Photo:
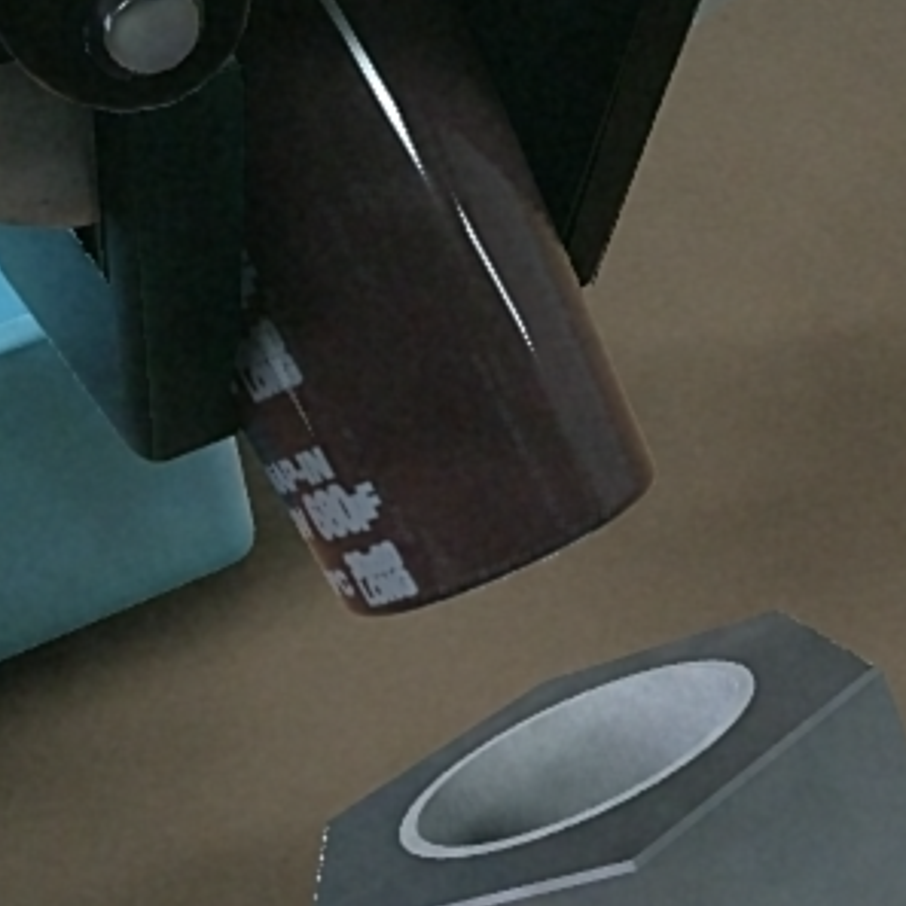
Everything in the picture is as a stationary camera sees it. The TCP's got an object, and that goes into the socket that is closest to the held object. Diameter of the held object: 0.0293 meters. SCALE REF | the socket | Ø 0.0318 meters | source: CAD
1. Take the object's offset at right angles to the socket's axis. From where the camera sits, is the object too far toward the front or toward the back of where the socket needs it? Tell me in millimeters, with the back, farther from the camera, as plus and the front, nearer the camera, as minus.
+3.0 mm
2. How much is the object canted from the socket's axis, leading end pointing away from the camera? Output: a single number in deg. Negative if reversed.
1
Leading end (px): (507, 546)
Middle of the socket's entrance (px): (577, 750)
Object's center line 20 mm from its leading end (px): (391, 311)
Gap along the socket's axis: 18.4 mm
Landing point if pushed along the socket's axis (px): (597, 729)
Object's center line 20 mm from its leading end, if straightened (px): (392, 311)
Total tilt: 1°
